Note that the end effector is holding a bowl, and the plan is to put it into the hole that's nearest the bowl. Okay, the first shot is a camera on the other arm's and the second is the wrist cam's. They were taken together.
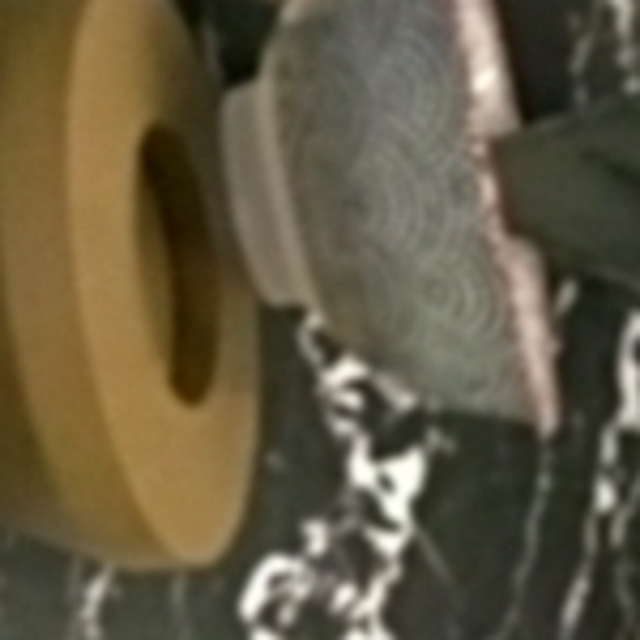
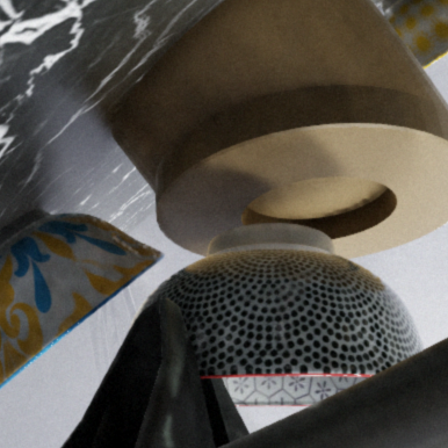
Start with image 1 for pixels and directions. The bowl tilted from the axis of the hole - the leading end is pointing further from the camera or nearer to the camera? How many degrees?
3.0 deg nearer
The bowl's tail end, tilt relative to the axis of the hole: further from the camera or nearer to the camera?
Further
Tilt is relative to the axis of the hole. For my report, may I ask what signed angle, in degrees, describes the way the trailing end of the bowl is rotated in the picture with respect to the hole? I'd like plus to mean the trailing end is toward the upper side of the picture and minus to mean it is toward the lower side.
+3.3°
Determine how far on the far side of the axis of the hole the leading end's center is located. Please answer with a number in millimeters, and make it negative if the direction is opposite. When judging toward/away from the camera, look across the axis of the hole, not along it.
+17.6
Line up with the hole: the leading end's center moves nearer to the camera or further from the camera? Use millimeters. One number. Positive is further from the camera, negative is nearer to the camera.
-17.6
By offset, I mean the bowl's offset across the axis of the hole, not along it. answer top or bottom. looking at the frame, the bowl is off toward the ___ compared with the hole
top
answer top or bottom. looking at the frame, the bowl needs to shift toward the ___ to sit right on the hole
bottom
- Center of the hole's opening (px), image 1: (178, 264)
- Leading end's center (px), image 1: (251, 197)
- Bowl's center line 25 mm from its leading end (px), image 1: (360, 178)
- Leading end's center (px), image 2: (271, 246)
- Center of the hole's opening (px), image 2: (319, 213)
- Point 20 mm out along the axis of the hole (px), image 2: (326, 259)
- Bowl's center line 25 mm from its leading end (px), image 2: (272, 308)
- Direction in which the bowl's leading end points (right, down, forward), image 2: [0.01, -0.97, 0.25]
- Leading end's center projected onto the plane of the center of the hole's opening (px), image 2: (267, 213)
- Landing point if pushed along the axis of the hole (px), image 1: (191, 204)
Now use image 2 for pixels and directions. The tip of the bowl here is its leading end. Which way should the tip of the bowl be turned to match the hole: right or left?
Left
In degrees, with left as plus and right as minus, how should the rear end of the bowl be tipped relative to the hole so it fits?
-4.4°
